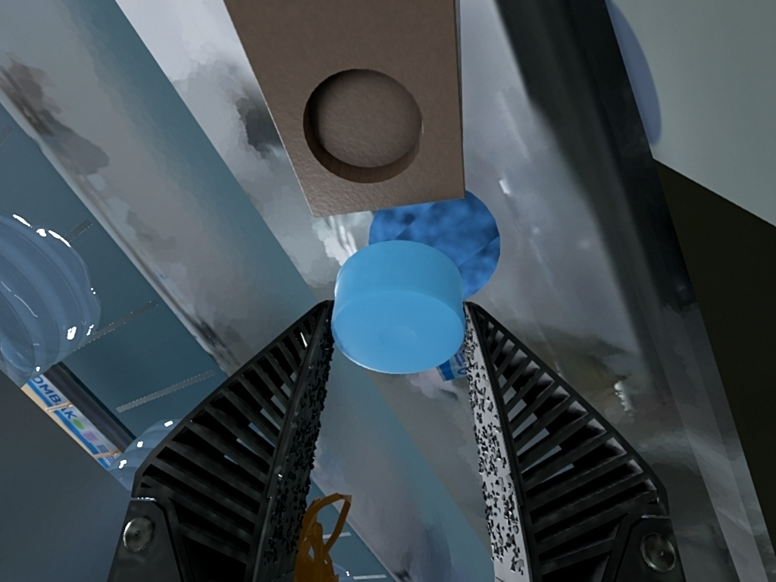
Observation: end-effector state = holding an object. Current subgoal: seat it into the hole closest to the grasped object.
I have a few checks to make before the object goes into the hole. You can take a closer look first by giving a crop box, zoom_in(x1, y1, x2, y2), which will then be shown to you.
zoom_in(190, 10, 630, 450)
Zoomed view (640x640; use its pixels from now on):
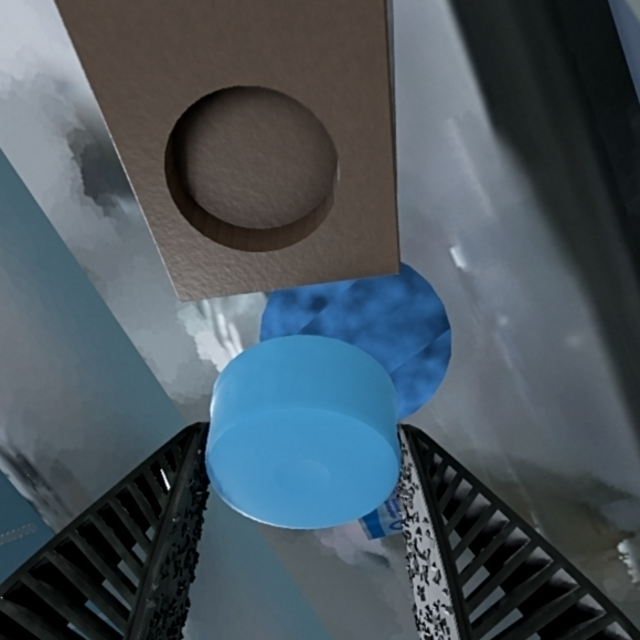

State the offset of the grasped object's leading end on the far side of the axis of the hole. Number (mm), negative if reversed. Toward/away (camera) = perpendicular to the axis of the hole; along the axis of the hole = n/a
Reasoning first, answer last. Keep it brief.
Leading end at (304, 408), hole at (252, 178)
Gap along the axis ≈ 46.6 mm
Pushed straight in, it lands at (307, 256)
Its miss has a component of 73.0 px away from the camera
Scale that way ≈ 4.01 px/mm
Offset = 73.0 / 4.01 = 18.2 mm
So: 18.2

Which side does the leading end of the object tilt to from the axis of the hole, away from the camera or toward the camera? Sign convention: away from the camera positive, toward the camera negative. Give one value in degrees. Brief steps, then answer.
If it were straight, the object would be seen about 50° from end-on
It's seen about 45° from end-on
Its tail end leans 50 - 45 = 5° toward the camera, so its leading end points away from the camera
So: 5

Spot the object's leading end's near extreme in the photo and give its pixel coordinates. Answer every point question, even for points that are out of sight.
(314, 335)

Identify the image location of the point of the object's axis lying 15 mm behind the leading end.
(302, 471)

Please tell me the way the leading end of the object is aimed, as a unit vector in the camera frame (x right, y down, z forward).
[0.04, -0.70, 0.71]

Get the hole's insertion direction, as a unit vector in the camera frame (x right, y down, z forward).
[0.03, -0.76, 0.65]

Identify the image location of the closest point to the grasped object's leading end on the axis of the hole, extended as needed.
(230, 327)
